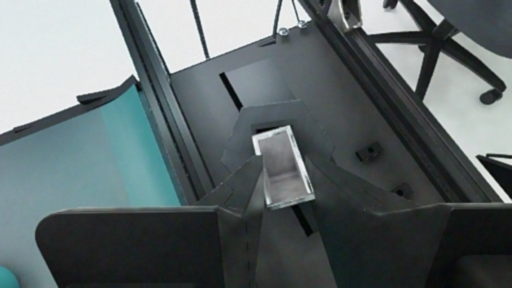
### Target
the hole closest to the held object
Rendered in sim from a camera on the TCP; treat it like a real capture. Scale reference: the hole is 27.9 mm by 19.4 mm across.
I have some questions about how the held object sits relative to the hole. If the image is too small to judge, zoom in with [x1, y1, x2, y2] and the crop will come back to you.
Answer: [230, 100, 340, 210]
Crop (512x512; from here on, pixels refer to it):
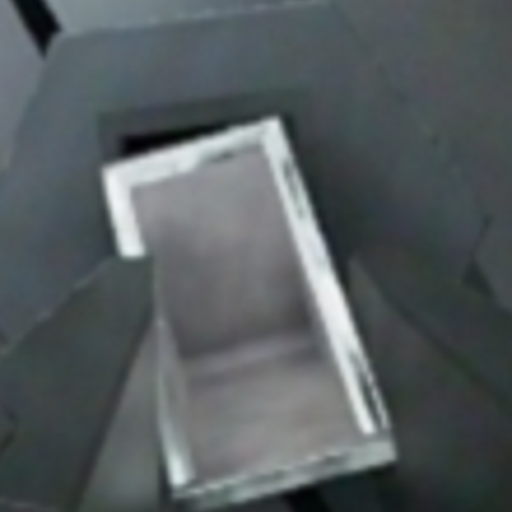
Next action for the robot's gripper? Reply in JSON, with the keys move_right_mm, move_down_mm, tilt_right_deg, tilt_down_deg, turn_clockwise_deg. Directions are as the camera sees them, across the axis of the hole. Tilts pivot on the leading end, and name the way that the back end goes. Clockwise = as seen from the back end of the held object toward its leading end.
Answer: {"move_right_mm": 0.0, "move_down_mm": -0.2, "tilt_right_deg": 0, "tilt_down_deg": 0, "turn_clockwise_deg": 9}
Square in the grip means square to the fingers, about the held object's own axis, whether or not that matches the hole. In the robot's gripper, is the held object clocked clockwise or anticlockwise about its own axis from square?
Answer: anticlockwise
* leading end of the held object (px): (223, 262)
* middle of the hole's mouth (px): (220, 250)
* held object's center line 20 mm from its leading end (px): (236, 308)
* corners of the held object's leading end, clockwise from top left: (103, 164), (274, 115), (340, 357), (174, 403)
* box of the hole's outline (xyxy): [116, 113, 322, 381]
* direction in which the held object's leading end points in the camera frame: [0.03, -0.15, 0.99]
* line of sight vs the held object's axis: 12°
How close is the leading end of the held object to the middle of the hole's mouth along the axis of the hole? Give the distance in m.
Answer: Hard to tell from nearly end-on: roughly 0.0000 to 0.0080 m. A side view would settle it.
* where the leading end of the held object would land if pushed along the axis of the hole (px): (220, 252)
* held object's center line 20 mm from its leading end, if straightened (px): (234, 309)
